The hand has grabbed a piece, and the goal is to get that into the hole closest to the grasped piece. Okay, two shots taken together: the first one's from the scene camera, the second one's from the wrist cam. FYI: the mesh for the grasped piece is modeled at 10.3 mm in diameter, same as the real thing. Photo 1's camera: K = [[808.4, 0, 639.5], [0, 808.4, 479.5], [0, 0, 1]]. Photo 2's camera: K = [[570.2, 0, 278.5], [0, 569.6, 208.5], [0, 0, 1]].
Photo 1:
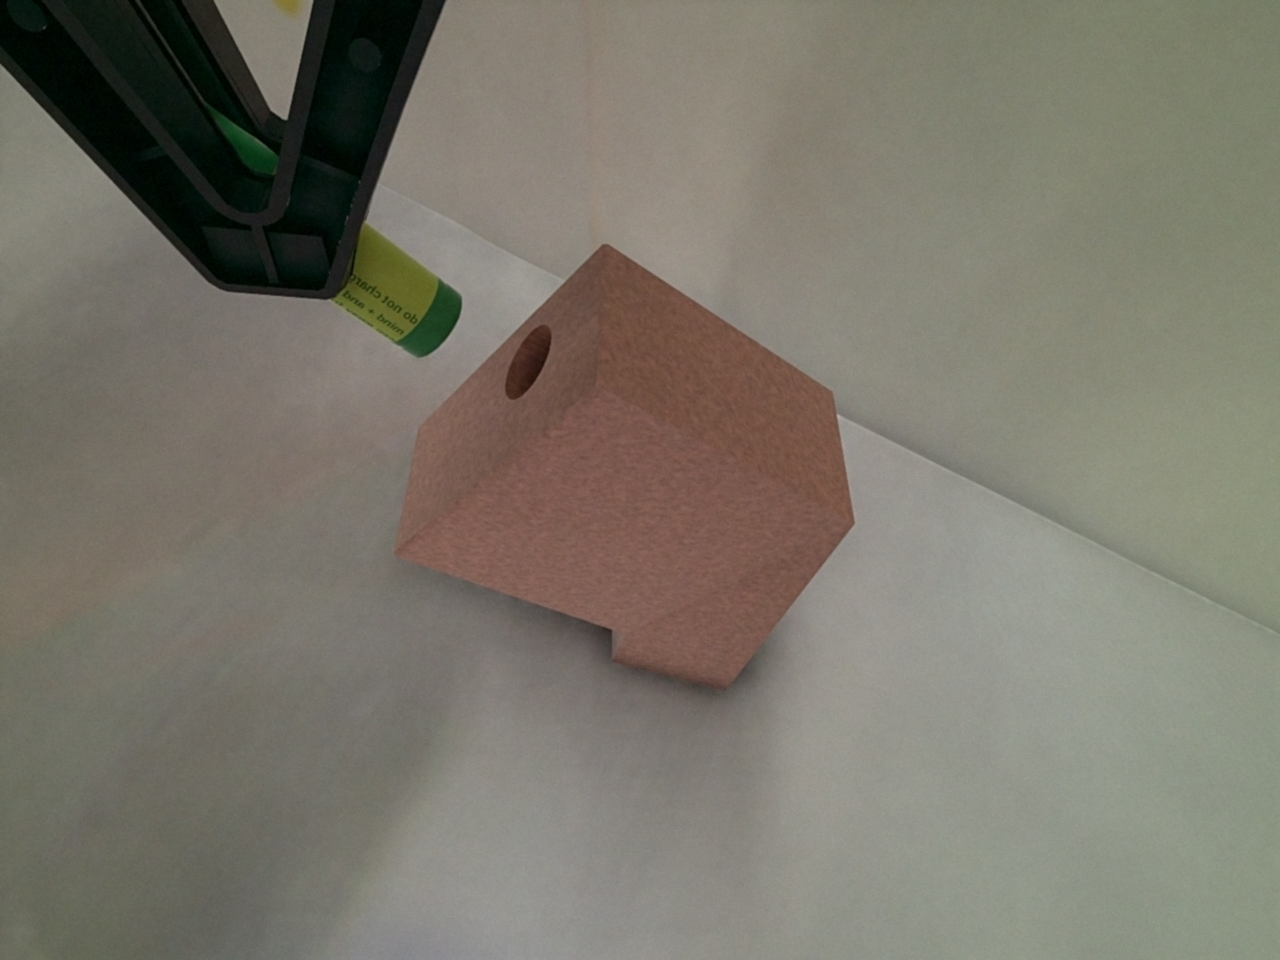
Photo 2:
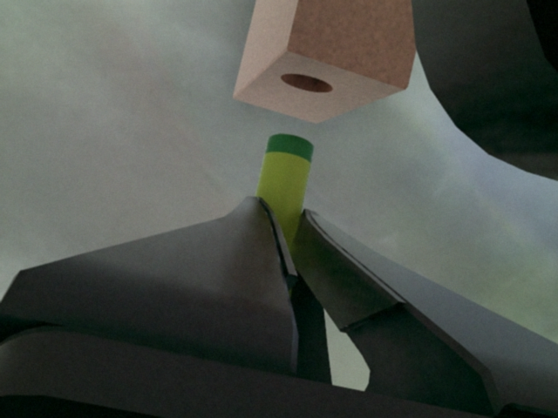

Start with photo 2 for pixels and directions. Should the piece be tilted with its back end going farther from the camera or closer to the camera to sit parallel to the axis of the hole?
Farther
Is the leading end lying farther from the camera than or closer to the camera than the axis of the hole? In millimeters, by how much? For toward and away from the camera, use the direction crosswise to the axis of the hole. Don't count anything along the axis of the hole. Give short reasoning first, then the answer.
Photo 2: leading end at (292,137), hole at (306,83)
Photo 1: leading end at (445,331), hole at (527,362)
Let g be the gap along the axis, d the offset away from photo 2's camera, and s the offset to the right in photo 2
s ≈ -0.3 mm
In photo 2 it looks 11.8 mm out along the axis: 0.96 g + 0.27 d = 11.8
In photo 1 it looks 1.4 mm across the axis (down is positive): 0.87 d + 0.49 s = 1.4
Solving: g = 11.8 mm, d = 1.8 mm
Final answer: Farther, 1.8 mm
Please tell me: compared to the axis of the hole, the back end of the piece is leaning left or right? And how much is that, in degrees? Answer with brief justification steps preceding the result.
Leading end at (292,137)
10 mm back along its center line: (283,181)
If it were straight, that would be at (281,182)
The difference has a component of 1.1 px right
At about 4.7 px/mm, that's 1.1 / 4.7 = 0.2 mm
Its back end leans asin(0.2 / 10) = 1° that way, so its leading end points left
Final answer: Right, 1°
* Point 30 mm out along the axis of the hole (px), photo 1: (314,250)
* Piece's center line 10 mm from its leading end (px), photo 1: (381,285)
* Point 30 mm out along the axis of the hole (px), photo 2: (274,220)
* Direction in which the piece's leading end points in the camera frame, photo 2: [0.20, -0.95, 0.22]
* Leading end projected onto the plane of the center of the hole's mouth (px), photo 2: (304,85)
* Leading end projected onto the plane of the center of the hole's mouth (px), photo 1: (520,369)
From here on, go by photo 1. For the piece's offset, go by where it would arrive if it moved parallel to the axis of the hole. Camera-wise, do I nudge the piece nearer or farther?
nearer
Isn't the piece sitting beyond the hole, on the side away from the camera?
Yes
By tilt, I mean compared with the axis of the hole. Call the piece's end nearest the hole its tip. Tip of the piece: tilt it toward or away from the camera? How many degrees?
Toward, 6°
